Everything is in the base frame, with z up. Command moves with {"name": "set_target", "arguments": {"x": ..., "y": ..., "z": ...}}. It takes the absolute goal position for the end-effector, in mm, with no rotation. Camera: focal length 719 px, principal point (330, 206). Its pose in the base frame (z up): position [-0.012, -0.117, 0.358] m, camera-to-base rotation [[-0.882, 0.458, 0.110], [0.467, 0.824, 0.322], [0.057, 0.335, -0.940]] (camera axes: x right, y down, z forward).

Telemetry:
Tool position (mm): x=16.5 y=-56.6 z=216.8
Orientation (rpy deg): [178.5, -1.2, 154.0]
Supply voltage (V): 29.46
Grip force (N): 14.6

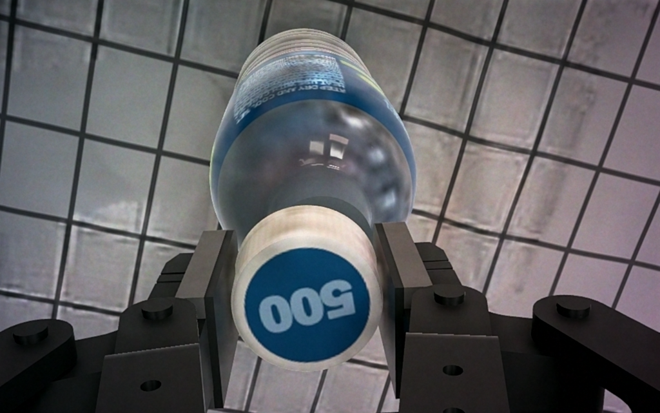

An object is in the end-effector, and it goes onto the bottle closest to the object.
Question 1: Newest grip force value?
14.6 N
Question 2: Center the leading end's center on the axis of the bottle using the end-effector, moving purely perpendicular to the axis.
{"name": "set_target", "arguments": {"x": 13.0, "y": -54.9, "z": 216.8}}
